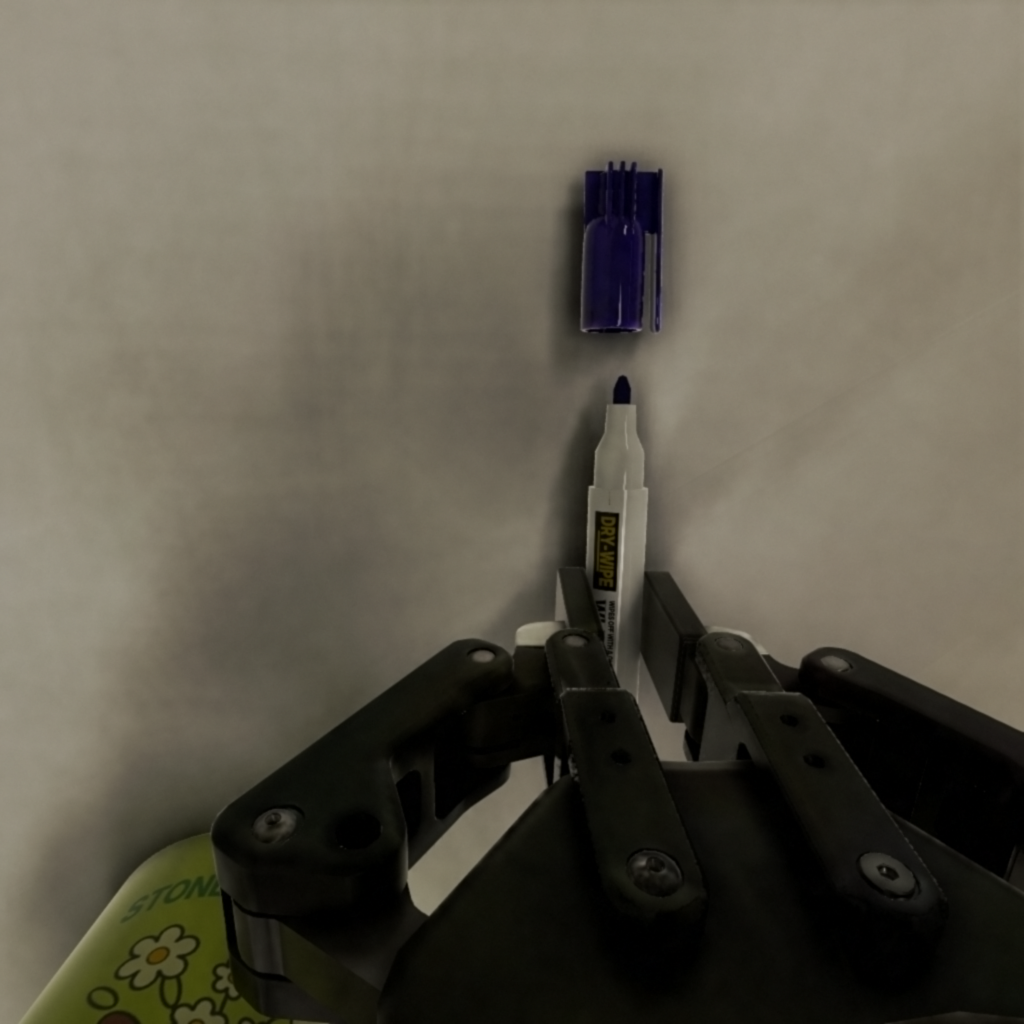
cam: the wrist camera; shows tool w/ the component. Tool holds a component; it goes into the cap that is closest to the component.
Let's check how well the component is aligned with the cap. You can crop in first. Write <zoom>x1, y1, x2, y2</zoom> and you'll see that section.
<zoom>540, 310, 720, 490</zoom>
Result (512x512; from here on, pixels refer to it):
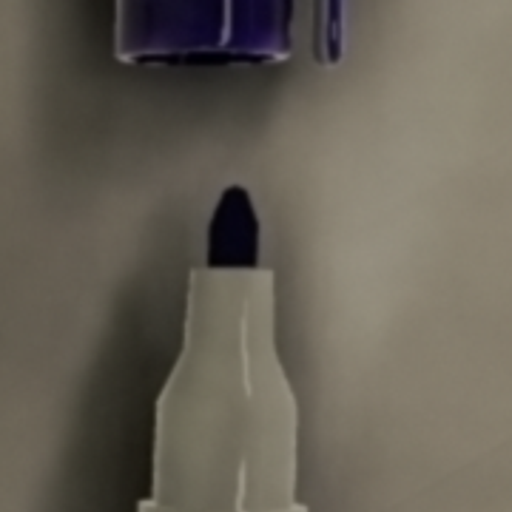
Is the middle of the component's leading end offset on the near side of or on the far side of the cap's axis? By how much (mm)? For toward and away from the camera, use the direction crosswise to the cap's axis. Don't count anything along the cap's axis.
Unclear from this view: probably between 12 mm to the near side and 1 mm to the near side. I'd look again from closer, or from another side.
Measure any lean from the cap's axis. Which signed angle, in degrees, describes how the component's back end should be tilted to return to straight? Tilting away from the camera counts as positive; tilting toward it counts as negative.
+4°
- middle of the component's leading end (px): (235, 184)
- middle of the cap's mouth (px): (202, 57)
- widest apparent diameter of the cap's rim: 149 px
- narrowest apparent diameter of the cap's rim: 15 px
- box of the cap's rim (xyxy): [128, 49, 277, 64]
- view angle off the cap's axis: 85°
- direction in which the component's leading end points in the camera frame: [0.02, -0.99, -0.12]
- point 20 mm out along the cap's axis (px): (194, 283)
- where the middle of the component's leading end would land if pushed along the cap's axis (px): (240, 53)
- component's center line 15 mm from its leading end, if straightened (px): (228, 354)
